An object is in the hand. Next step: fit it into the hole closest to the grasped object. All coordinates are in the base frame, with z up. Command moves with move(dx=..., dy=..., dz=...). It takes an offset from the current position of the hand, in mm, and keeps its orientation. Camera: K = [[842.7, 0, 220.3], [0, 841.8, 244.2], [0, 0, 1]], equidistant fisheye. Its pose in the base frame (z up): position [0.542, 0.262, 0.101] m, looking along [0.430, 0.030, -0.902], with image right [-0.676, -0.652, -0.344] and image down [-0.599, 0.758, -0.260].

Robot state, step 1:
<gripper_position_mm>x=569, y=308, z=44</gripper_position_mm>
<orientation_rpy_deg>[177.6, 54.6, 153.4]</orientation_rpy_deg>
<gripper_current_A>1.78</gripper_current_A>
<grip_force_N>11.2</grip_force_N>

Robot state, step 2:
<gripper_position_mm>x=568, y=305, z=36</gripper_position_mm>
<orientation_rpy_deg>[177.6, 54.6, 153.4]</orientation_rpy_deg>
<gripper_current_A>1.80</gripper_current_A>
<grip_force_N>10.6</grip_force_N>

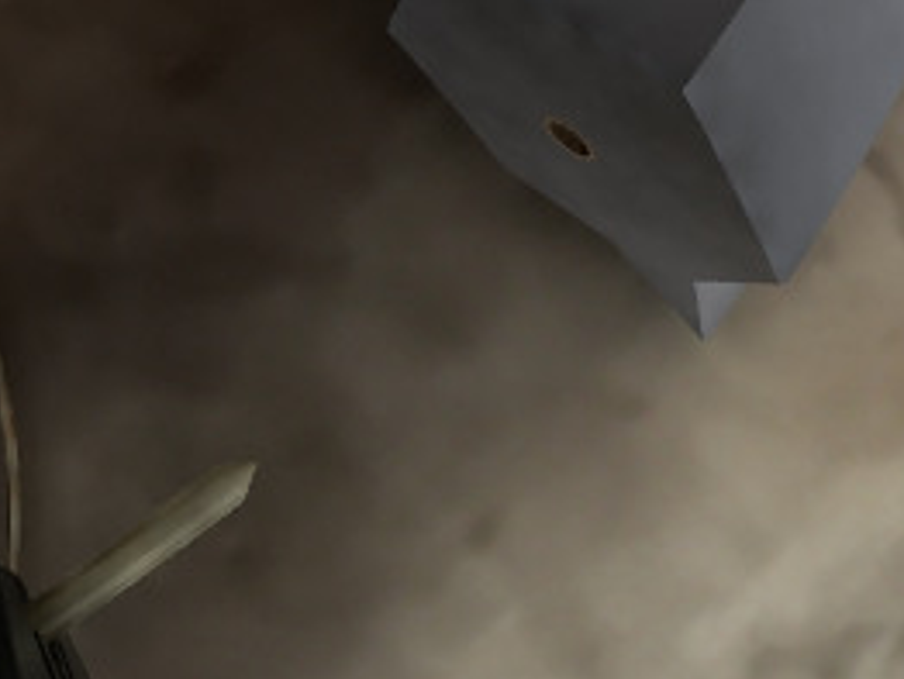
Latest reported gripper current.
1.80 A
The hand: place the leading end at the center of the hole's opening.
move(dx=-2, dy=-39, dz=-4)
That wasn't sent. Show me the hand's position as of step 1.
x=569, y=308, z=44
